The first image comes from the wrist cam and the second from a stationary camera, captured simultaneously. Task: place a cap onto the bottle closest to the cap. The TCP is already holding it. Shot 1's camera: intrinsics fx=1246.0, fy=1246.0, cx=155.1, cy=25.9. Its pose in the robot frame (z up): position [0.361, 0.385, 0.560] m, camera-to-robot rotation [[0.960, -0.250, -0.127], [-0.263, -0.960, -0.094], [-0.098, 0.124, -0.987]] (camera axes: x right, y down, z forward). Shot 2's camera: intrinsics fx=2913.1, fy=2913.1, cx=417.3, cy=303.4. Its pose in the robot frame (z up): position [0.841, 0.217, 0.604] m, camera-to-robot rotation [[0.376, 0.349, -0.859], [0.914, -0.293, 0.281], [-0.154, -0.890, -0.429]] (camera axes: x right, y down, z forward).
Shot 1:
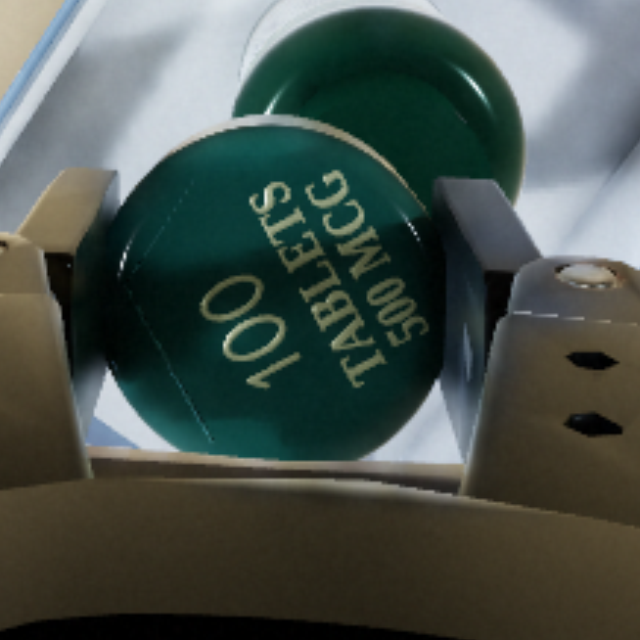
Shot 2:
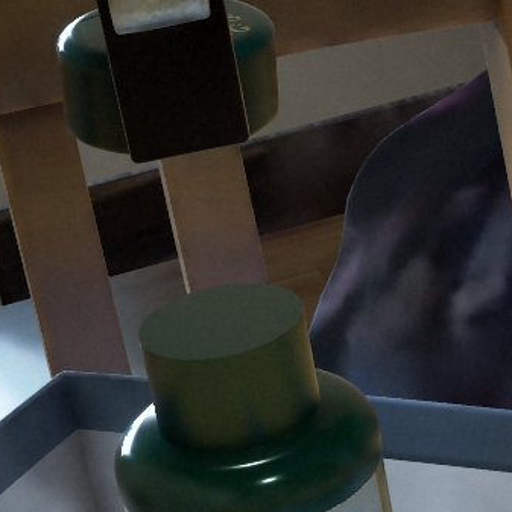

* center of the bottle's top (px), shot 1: (388,192)
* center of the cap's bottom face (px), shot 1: (272,272)
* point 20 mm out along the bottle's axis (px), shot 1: (401,230)
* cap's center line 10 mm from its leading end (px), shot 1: (271,290)
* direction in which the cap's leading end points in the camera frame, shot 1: [0.10, -0.02, 0.99]
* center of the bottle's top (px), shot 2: (220,320)
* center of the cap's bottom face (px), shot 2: (172,117)
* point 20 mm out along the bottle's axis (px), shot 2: (200,223)
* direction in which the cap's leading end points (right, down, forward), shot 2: [0.05, 0.91, 0.42]
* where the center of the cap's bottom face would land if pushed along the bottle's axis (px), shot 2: (207,284)
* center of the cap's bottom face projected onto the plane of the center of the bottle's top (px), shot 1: (273,199)
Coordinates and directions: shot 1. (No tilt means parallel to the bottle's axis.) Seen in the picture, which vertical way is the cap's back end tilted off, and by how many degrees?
Up, 6°
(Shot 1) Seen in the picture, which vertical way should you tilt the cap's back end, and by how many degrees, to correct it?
Down, 6°
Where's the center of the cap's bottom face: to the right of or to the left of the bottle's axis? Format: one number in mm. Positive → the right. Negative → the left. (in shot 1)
-17.1
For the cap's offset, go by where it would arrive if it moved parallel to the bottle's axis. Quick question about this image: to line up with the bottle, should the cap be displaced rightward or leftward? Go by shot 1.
It should be displaced rightward.
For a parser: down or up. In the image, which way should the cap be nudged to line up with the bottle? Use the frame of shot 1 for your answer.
up
